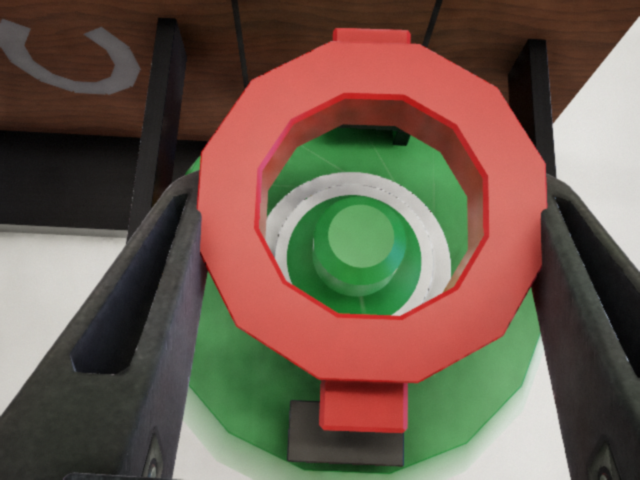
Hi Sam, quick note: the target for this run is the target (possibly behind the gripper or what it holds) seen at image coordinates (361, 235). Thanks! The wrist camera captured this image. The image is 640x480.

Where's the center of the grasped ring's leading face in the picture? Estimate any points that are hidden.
(366, 220)
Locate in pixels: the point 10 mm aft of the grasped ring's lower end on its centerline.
(370, 207)
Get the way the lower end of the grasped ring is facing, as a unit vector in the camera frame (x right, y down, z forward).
[0.00, 0.21, 0.98]
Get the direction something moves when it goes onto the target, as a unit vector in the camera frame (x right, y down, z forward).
[-0.03, 0.30, 0.95]
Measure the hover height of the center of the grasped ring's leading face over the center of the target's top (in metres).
0.0086 m
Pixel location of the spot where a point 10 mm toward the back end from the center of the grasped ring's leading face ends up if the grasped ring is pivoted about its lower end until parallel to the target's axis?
(372, 202)
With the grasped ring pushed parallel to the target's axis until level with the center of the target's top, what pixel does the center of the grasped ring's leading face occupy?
(362, 234)
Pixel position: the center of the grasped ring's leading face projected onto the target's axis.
(365, 221)
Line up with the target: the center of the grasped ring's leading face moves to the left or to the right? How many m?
left, 0.0001 m
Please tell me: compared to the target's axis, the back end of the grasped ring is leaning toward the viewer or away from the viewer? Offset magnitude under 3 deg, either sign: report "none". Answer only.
toward
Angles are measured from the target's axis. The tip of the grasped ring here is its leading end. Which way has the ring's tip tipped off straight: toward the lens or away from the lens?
Away from the lens, by 6°.
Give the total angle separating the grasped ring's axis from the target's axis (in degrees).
6 deg
